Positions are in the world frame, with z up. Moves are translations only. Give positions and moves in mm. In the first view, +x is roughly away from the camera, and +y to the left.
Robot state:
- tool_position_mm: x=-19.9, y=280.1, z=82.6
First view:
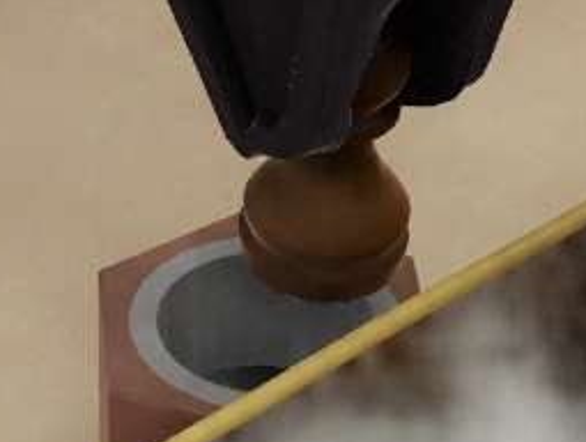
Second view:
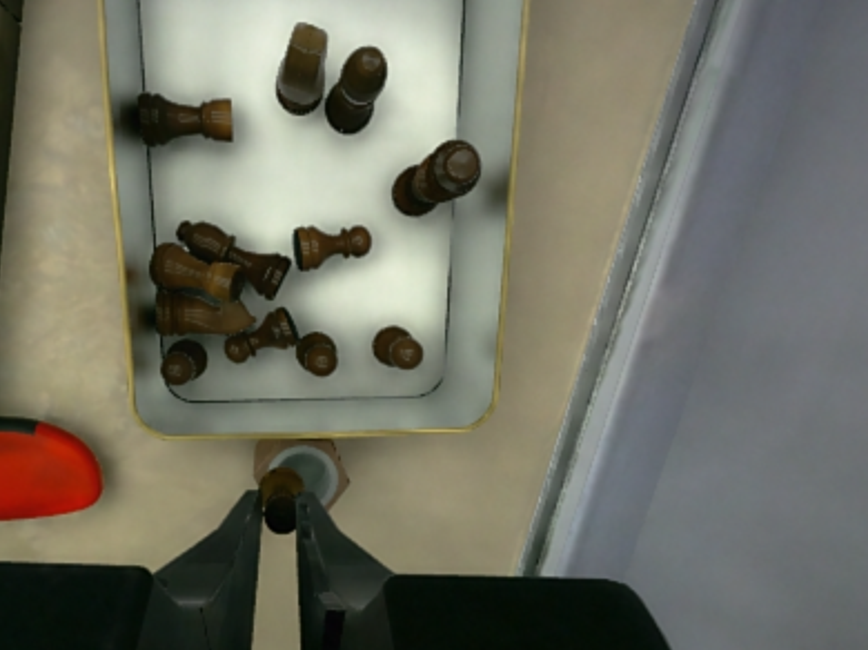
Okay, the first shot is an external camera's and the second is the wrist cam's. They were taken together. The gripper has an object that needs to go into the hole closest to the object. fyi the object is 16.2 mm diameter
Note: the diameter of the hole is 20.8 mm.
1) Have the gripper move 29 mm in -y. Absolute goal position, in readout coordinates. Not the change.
x=-19.9, y=251.1, z=82.6
